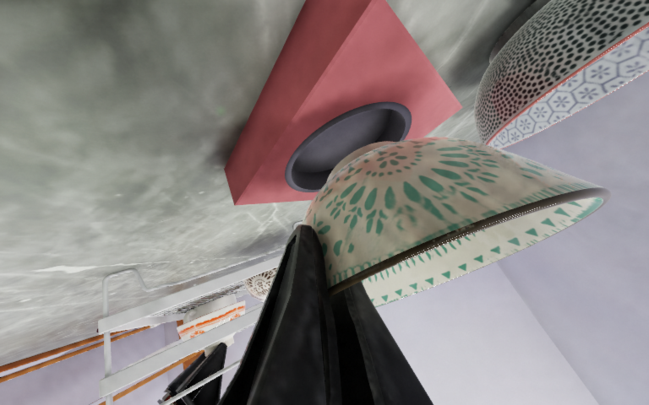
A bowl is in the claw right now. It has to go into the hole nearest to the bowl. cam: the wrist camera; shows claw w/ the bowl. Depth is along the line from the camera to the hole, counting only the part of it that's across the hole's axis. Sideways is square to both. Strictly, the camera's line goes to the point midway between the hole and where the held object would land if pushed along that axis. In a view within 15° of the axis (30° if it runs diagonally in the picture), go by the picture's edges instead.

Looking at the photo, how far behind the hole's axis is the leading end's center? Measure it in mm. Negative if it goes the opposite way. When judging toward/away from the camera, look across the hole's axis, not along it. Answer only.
-7.3
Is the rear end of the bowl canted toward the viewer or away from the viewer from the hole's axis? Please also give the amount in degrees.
Toward, 16°
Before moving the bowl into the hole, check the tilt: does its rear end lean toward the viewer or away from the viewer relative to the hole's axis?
Toward
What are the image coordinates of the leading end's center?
(367, 177)
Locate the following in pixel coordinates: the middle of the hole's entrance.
(348, 158)
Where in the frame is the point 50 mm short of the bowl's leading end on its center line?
(410, 254)
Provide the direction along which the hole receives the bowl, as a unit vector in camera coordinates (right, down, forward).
[-0.39, -0.87, 0.30]
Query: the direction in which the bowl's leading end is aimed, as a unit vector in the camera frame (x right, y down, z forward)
[-0.28, -0.79, 0.55]
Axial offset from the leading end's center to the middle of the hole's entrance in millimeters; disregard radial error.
20.9 mm
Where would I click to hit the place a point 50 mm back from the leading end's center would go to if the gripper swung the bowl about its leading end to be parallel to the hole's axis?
(410, 256)
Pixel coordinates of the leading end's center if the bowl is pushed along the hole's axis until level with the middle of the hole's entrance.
(352, 150)
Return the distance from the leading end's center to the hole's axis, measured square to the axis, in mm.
8.7 mm
